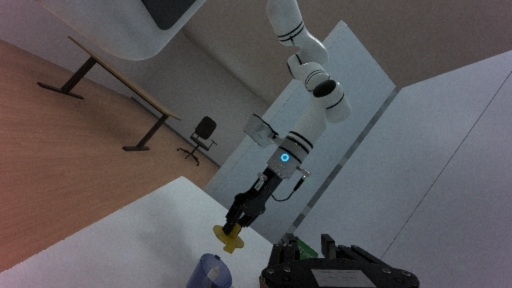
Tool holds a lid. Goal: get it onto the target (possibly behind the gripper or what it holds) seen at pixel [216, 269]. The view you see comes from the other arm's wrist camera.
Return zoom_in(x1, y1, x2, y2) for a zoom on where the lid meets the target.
zoom_in(150, 178, 260, 288)
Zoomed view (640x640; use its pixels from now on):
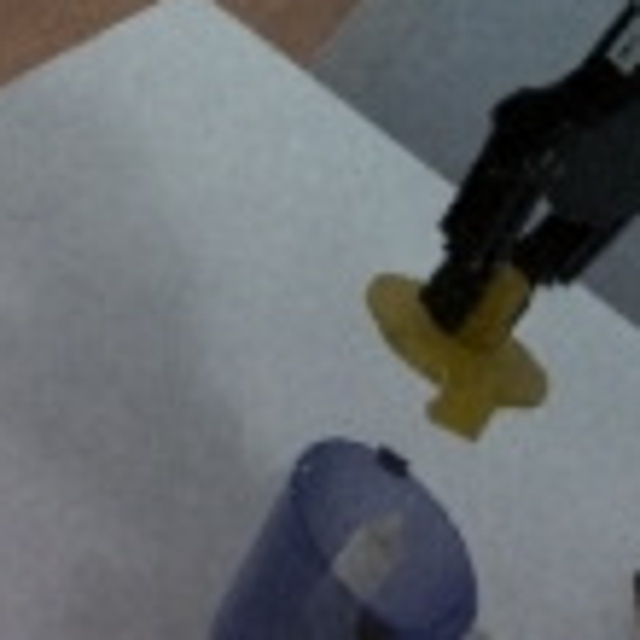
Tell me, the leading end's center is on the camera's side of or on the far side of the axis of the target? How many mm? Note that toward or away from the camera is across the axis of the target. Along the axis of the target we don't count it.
Hard to tell from this view: probably between 27.0 mm to the far side and 39.0 mm to the far side. A closer look or another angle would help.
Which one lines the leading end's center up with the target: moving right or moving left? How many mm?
17.8 mm right
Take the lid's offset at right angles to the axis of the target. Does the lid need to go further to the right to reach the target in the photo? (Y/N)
Y
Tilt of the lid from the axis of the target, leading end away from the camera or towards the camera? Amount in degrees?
4.2° towards
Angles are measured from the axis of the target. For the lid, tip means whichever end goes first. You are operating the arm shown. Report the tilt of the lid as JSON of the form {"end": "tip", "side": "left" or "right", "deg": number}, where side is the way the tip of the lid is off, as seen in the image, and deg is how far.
{"end": "tip", "side": "right", "deg": 9.3}
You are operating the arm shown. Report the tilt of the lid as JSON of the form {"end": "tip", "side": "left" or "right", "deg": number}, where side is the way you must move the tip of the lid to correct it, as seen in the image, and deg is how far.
{"end": "tip", "side": "left", "deg": 9.3}
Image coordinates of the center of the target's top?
(387, 532)
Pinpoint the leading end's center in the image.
(441, 367)
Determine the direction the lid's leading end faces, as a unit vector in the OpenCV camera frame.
[-0.50, 0.85, -0.18]
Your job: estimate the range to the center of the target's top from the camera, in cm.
38.3 cm
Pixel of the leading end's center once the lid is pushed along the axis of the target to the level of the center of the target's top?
(385, 438)
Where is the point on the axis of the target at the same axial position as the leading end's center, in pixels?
(450, 451)
